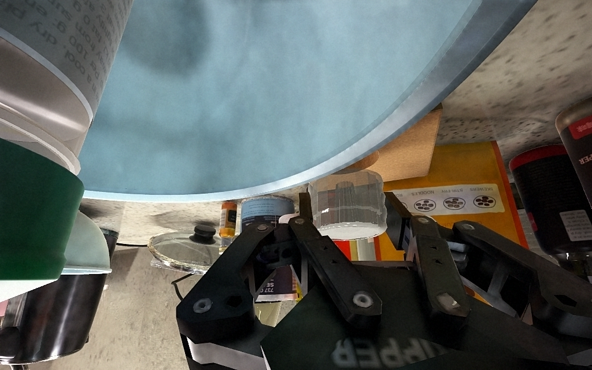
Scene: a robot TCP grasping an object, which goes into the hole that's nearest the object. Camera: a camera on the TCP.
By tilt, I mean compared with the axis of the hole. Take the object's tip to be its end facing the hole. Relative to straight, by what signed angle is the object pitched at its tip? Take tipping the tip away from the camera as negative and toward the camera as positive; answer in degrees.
-2°
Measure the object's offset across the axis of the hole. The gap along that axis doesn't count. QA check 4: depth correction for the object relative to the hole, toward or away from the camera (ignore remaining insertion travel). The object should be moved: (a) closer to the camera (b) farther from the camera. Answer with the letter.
b
